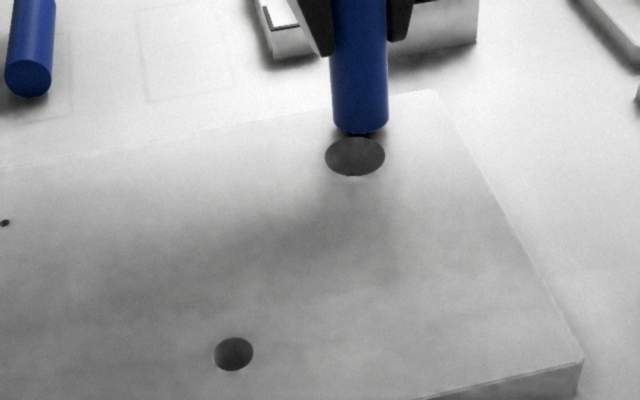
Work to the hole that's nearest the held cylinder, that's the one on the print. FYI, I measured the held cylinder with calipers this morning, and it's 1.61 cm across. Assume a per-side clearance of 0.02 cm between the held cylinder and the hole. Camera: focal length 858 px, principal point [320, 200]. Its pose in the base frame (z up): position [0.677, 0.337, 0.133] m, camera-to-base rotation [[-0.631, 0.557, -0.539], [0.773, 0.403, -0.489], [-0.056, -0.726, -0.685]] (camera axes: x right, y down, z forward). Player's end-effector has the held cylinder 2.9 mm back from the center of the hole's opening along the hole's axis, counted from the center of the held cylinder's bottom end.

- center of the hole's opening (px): [354, 155]
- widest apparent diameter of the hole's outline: 60 px
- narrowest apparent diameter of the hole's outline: 38 px
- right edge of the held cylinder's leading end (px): [389, 117]
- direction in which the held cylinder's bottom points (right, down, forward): [0.08, 0.78, 0.63]
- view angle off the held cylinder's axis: 56°
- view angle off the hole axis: 50°
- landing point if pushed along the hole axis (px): [361, 126]
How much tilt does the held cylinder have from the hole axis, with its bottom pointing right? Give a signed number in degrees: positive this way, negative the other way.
1
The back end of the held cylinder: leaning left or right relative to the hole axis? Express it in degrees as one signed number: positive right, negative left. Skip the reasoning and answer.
-1
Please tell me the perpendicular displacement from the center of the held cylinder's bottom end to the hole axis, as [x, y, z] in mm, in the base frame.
[11.6, 6.5, 0.0]
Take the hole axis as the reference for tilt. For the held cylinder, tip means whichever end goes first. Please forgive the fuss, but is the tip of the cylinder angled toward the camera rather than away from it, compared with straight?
Yes
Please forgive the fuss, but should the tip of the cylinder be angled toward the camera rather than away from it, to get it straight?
No
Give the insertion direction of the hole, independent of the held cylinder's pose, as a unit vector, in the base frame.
[0.00, 0.00, -1.00]
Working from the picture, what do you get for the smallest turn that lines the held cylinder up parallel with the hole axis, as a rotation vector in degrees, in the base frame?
[-4, 3, 0]
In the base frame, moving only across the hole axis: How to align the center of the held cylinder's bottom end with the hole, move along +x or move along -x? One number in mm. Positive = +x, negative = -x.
11.6
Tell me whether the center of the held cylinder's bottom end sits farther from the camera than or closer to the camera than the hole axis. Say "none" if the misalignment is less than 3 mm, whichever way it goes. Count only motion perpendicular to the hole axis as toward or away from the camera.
farther
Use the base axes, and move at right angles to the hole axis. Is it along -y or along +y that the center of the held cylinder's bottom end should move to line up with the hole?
+y
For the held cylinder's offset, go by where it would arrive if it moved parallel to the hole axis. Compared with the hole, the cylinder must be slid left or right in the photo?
Left
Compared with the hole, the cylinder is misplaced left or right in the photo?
Right
